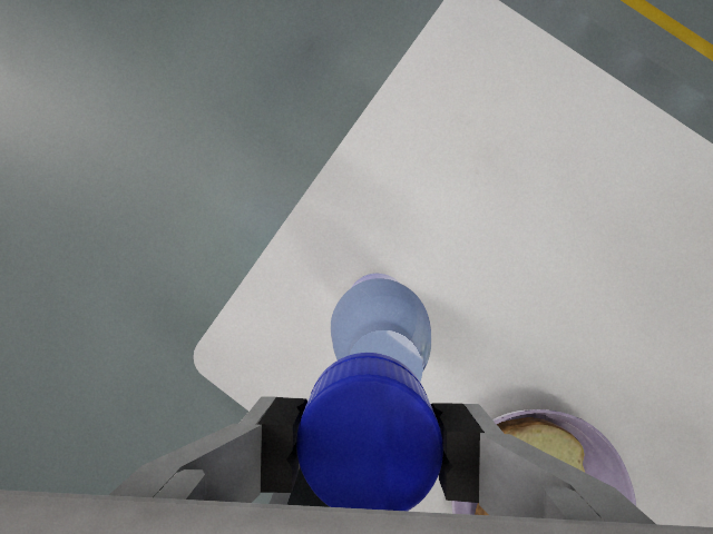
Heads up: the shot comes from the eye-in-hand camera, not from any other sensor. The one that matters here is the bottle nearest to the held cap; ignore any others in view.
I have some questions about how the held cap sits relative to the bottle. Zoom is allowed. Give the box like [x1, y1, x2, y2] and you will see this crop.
[230, 270, 470, 510]
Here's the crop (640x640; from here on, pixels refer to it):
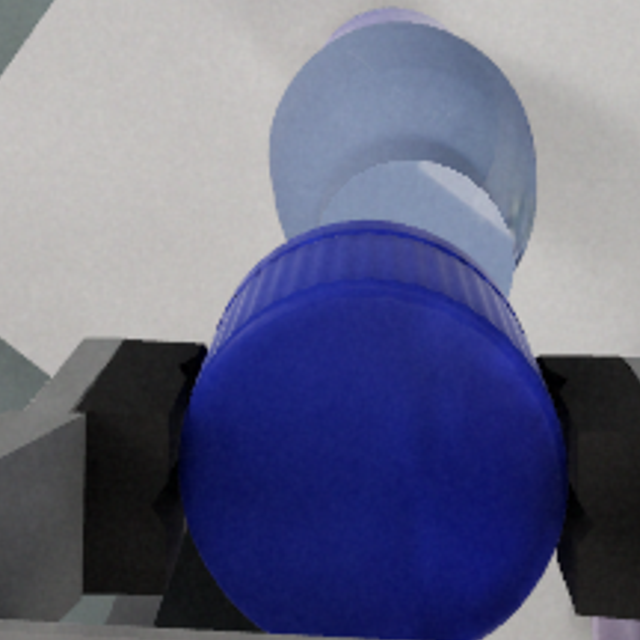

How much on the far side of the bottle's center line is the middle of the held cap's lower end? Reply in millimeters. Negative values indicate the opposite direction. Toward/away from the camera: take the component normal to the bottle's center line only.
1.6

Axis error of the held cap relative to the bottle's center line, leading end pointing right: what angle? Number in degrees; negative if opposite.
0

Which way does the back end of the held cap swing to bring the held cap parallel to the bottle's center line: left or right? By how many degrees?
0°

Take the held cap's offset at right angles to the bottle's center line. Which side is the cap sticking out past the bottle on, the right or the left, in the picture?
left

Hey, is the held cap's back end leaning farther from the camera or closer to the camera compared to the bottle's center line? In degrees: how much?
Closer, 1°

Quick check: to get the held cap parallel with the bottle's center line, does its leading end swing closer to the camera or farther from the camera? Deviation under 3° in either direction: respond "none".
none
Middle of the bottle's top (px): (414, 258)
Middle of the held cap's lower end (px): (369, 378)
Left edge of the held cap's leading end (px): (211, 385)
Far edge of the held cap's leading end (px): (380, 540)
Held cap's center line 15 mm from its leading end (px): (369, 459)
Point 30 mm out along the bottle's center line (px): (428, 351)
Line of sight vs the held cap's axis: 29°
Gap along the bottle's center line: 32.6 mm
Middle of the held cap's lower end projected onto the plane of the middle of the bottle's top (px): (370, 270)
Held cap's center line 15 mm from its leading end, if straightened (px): (368, 462)
